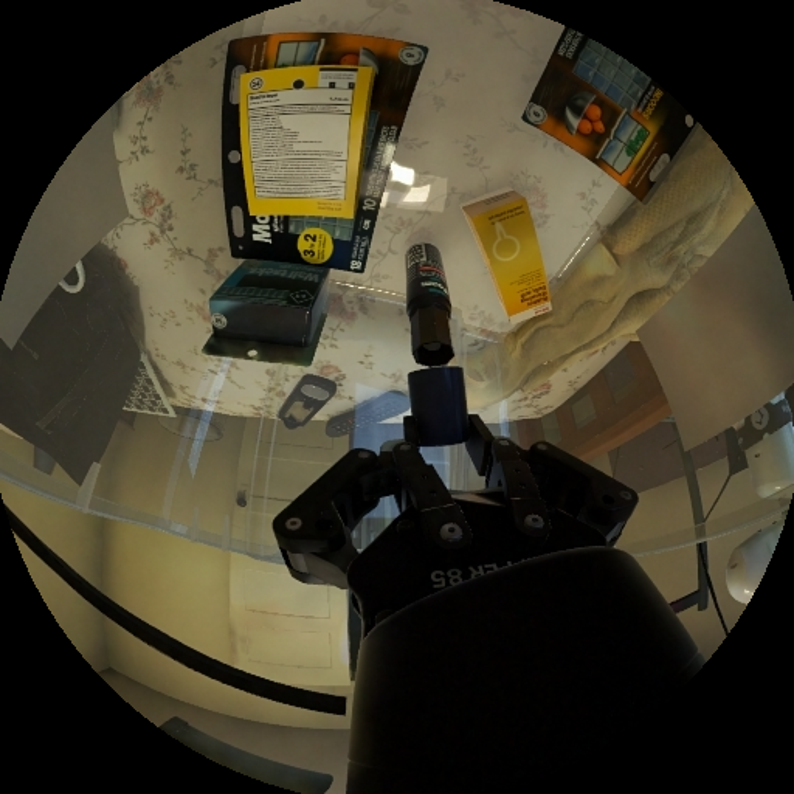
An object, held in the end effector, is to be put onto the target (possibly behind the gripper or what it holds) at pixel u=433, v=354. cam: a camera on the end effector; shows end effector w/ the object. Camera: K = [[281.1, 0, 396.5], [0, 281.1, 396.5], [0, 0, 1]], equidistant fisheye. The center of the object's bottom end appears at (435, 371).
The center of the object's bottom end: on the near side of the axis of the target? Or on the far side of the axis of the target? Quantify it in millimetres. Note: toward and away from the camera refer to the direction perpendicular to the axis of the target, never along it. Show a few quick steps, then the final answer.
Leading end at (435, 371), target at (433, 354)
Gap along the axis ≈ 17.7 mm
Pushed straight on, it lands at (433, 349)
Its miss has a component of 5.6 px to the near side
Scale that way ≈ 0.95 px/mm
Offset = 5.6 / 0.95 = 5.9 mm
Answer: near side, 5.9 mm
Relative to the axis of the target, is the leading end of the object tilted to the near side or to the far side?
near side
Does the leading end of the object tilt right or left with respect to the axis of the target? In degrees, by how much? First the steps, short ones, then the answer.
Leading end at (435, 371)
30 mm back along its center line: (440, 420)
If it were straight, that would be at (438, 415)
The difference has a component of 1.4 px right
At about 1.71 px/mm, that's 1.4 / 1.71 = 0.8 mm
Its rear end leans asin(0.8 / 30) = 2° that way, so its leading end points left
Answer: left, 2°
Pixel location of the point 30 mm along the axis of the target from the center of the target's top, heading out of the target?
(436, 393)
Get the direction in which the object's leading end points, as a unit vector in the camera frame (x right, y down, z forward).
[-0.10, -0.99, 0.07]
